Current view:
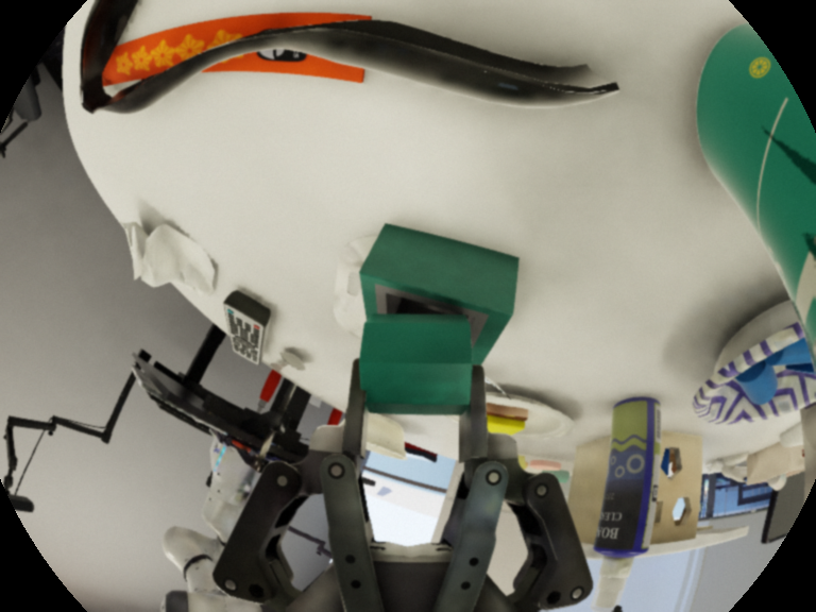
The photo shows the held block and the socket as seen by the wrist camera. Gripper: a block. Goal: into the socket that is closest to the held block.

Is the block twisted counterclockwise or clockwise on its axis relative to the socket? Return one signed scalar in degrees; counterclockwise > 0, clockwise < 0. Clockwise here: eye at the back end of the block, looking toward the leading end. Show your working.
Across its leading end, its midline runs from (374, 323) to (463, 324)
Matched to the socket, that would run from (374, 321) to (462, 326)
So it's rolled about 5° counterclockwise
Answer: 5

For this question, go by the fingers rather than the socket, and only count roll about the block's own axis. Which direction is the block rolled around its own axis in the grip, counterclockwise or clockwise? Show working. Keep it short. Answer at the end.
Across its leading end, its midline runs from (374, 323) to (463, 324)
Square in the fingers, that would run from (374, 320) to (462, 326)
So it's rolled about 7° counterclockwise
Answer: counterclockwise

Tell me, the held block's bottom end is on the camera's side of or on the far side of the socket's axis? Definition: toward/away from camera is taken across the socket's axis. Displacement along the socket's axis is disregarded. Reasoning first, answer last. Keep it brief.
Leading end at (418, 324), socket at (426, 327)
Gap along the axis ≈ 5.8 mm
Pushed straight in, it lands at (422, 313)
Its miss has a component of 12.1 px towards the camera
Scale that way ≈ 1.07 px/mm
Offset = 12.1 / 1.07 = 11.3 mm
Answer: camera's side

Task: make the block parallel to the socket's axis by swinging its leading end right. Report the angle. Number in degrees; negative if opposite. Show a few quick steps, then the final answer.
Leading end at (418, 324)
30 mm back along its center line: (416, 388)
If it were straight, that would be at (398, 385)
The difference has a component of 18.5 px right
At about 2.49 px/mm, that's 18.5 / 2.49 = 7.4 mm
Its back end leans asin(7.4 / 30) = 14° that way, so its leading end points left
Answer: 14

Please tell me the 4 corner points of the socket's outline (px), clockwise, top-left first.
(385, 292), (475, 317), (459, 355), (387, 334)

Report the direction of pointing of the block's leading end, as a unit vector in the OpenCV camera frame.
[0.05, -0.83, 0.56]

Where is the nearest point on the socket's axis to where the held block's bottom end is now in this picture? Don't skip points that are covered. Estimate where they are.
(423, 337)
